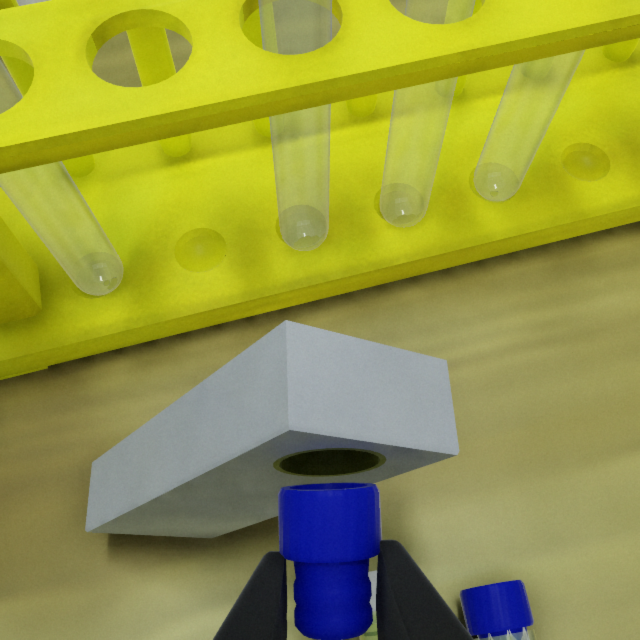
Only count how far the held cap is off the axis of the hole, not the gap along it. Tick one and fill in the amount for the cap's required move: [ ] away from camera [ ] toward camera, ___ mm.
Away from camera, 5.7 mm

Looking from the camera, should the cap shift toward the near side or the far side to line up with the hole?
Far side

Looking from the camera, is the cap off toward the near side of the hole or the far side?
Near side

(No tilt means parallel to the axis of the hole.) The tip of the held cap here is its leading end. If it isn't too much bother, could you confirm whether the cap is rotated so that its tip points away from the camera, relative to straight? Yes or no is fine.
No

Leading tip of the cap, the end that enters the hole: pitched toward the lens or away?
Toward the lens

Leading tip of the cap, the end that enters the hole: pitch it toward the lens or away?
Away
